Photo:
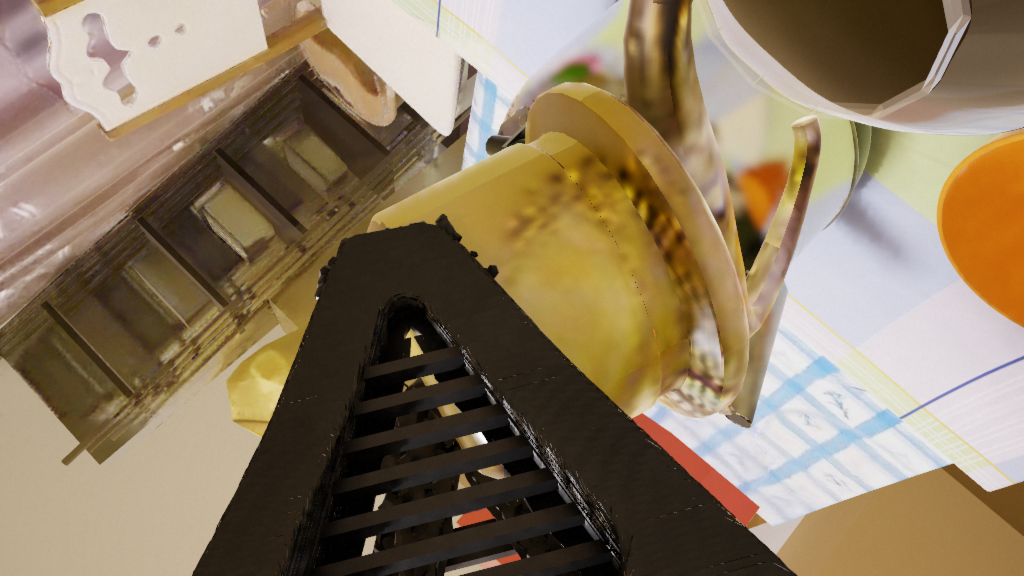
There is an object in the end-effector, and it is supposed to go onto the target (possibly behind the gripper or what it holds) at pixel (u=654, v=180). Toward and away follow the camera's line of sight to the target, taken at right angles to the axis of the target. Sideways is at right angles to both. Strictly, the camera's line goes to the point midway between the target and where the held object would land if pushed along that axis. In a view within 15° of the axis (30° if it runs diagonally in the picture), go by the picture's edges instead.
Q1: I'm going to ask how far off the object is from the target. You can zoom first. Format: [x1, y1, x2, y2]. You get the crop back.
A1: [410, 0, 930, 520]
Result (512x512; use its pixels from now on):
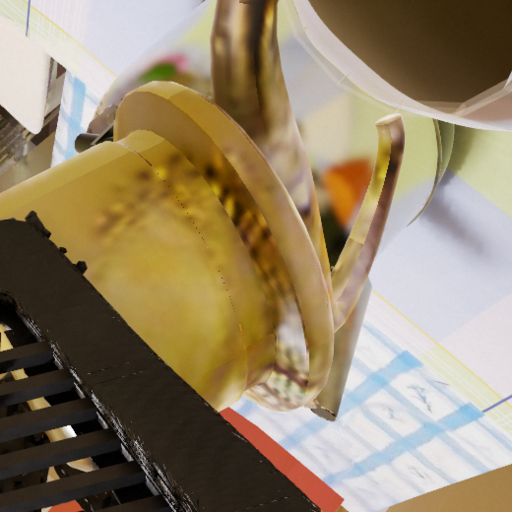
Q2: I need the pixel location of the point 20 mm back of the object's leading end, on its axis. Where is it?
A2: [133, 290]
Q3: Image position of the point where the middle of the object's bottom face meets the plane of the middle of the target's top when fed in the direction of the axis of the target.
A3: [264, 204]
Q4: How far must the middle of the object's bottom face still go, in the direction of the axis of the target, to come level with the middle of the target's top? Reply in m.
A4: 0.0112 m
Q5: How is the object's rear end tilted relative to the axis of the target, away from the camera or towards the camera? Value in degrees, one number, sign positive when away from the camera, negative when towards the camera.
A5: 6
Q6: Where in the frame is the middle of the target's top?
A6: [240, 177]
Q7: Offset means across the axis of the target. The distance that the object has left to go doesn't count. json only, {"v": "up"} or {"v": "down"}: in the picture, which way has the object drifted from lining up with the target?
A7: {"v": "down"}
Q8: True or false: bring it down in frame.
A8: False
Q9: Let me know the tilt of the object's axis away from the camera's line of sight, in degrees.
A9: 68°
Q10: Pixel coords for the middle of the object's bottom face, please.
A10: [227, 242]
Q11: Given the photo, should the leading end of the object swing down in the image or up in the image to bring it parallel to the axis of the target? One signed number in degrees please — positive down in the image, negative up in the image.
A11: -17
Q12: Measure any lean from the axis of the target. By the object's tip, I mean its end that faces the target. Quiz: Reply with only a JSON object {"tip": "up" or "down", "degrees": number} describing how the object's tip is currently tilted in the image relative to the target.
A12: {"tip": "down", "degrees": 17}
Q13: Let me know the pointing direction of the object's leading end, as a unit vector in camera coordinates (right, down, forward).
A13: [0.87, -0.44, 0.22]
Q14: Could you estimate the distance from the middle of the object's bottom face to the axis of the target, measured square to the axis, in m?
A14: 0.0068 m
